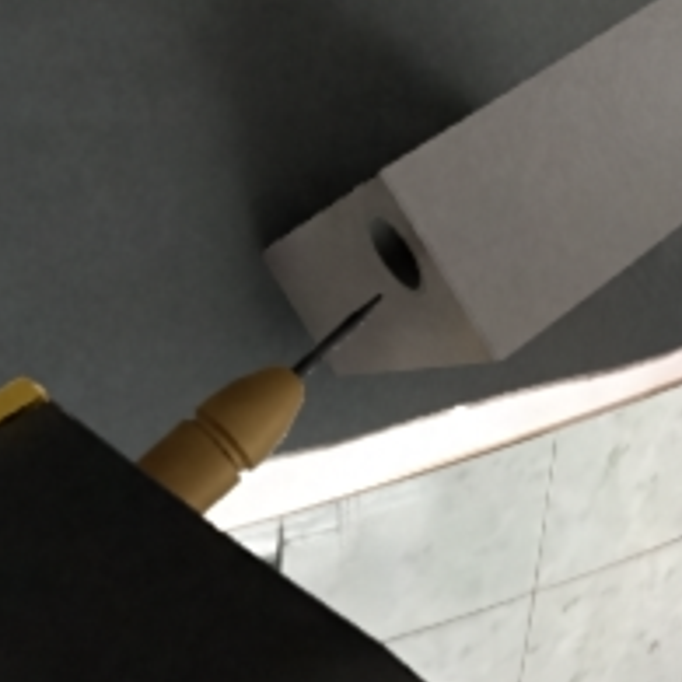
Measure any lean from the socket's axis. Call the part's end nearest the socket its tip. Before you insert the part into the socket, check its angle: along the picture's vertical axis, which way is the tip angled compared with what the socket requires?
Up
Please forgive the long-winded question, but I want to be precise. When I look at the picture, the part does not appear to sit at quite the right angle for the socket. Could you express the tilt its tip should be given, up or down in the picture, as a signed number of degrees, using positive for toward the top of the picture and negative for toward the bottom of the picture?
-9°
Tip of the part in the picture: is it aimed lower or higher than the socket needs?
higher
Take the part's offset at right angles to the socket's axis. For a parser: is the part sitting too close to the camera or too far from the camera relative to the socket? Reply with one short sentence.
It is too close to the camera.
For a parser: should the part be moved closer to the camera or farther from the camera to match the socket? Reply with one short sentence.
It should be moved farther from the camera.
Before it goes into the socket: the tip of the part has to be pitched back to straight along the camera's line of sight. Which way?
Toward the lens
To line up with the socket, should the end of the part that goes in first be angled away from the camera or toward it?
toward
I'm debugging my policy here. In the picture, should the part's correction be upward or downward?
Upward
